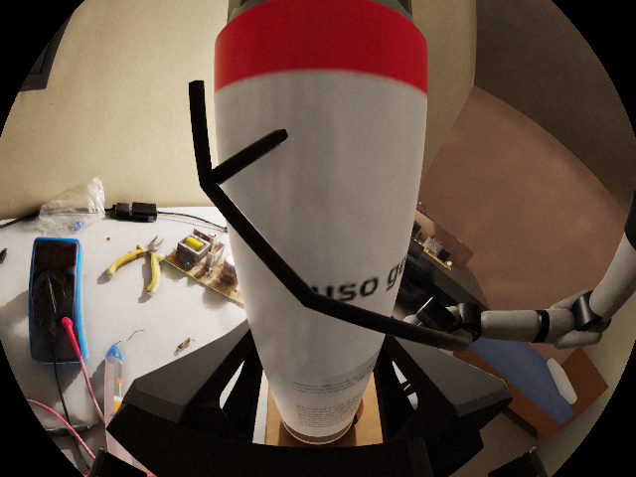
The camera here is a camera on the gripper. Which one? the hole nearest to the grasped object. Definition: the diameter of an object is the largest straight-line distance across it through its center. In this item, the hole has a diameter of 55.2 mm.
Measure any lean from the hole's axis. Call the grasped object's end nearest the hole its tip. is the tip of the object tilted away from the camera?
yes
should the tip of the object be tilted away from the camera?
no
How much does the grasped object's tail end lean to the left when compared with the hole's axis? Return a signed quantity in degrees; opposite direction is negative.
0
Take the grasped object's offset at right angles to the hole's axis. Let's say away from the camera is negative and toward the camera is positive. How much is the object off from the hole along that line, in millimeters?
+11.0 mm
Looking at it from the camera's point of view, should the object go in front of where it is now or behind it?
behind
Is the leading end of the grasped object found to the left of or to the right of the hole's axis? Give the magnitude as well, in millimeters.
left, 7.8 mm
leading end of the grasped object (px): (317, 412)
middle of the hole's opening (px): (328, 404)
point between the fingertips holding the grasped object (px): (318, 319)
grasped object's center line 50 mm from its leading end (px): (318, 385)
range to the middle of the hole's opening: 19.6 cm
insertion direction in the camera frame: [-0.03, 0.95, 0.31]
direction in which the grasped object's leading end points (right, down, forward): [-0.01, 0.89, 0.46]
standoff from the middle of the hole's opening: 4.1 mm
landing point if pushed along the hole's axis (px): (317, 414)
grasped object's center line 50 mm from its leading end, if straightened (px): (319, 374)
